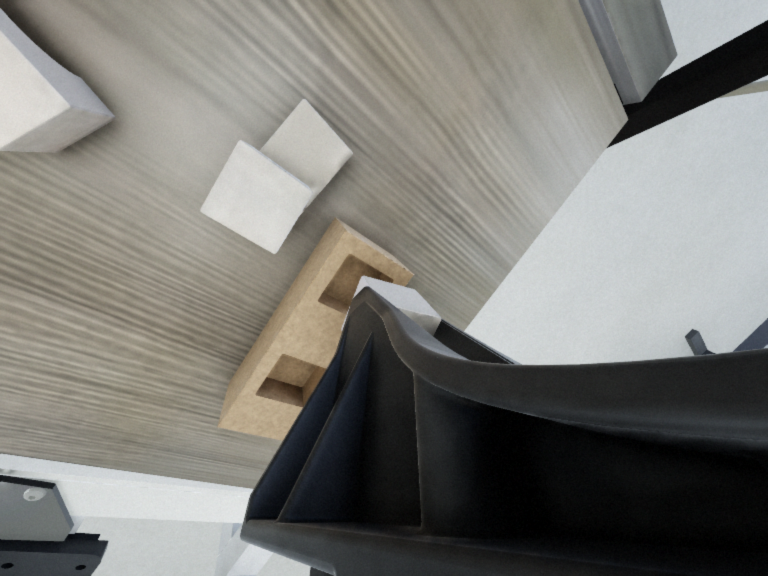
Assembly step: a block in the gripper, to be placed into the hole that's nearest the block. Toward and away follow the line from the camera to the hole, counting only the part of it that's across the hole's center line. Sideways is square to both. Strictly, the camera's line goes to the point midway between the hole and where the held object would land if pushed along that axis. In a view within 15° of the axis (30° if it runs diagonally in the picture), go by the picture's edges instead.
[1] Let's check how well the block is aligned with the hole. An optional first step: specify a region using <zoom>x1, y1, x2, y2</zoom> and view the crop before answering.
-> <zoom>240, 180, 440, 380</zoom>
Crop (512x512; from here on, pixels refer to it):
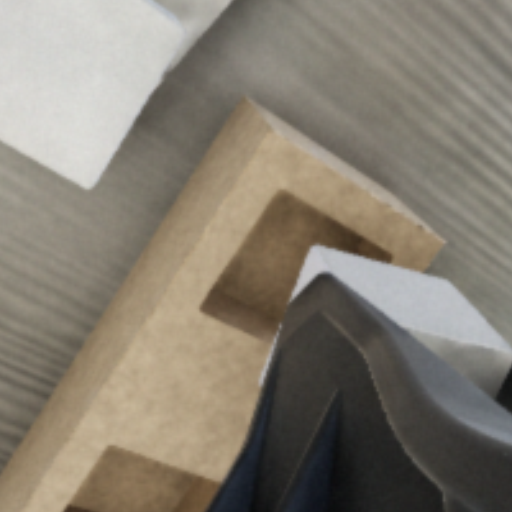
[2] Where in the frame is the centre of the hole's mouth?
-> (299, 282)
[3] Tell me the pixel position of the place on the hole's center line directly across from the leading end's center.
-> (320, 321)
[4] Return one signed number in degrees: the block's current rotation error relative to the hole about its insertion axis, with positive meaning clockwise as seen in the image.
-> -14
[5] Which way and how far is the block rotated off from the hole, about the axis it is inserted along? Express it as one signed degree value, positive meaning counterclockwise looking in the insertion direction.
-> +14°
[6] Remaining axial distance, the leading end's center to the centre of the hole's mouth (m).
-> 0.0179 m
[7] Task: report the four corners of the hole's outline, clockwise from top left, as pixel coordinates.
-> (279, 185), (395, 256), (316, 367), (197, 310)
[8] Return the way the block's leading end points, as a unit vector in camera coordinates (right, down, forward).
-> [-0.28, -0.39, 0.87]
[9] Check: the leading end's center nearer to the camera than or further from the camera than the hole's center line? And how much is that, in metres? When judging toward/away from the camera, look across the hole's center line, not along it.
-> Further, 0.0059 m
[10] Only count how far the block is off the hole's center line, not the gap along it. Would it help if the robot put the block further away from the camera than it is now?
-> No
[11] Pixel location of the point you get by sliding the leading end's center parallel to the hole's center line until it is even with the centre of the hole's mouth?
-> (331, 292)
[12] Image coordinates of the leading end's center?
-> (355, 331)
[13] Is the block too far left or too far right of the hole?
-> right
